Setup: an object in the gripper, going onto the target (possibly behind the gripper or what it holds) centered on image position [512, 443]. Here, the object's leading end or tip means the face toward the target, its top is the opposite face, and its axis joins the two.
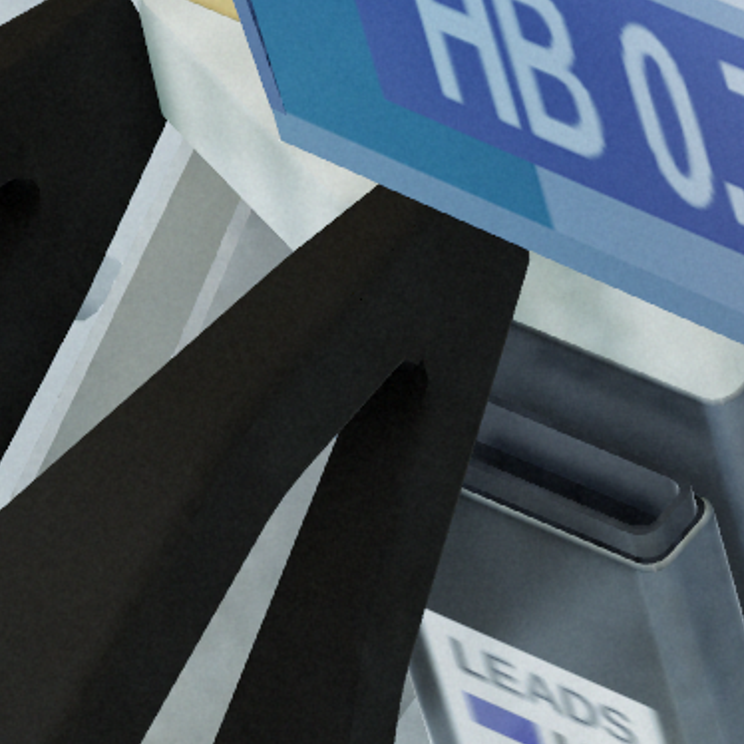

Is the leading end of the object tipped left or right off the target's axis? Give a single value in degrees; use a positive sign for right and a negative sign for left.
-4

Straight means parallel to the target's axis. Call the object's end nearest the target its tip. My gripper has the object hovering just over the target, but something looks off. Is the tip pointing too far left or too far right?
Too far left.

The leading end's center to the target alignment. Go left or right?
Right

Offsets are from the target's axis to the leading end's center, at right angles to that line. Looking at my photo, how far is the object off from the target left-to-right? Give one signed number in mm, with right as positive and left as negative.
-9.2 mm

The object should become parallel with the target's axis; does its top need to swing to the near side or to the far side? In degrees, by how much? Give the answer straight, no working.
2° to the near side

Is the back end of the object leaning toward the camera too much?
No

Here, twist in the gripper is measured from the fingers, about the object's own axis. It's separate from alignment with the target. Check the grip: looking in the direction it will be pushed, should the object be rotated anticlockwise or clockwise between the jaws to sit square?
It should be rotated anticlockwise between the jaws.

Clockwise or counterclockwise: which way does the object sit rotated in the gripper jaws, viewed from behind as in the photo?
Clockwise

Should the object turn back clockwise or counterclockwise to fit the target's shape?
counterclockwise

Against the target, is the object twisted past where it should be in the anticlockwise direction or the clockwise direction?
clockwise

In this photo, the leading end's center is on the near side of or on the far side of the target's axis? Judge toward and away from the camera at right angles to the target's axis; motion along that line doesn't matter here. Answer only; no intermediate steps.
Far side

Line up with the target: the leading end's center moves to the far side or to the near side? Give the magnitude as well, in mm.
11.3 mm to the near side
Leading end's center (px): (308, 195)
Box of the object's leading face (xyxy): [153, 62, 467, 334]
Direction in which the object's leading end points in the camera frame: [0.12, 0.75, 0.65]
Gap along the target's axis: 19.4 mm
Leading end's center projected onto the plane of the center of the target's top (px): (363, 375)
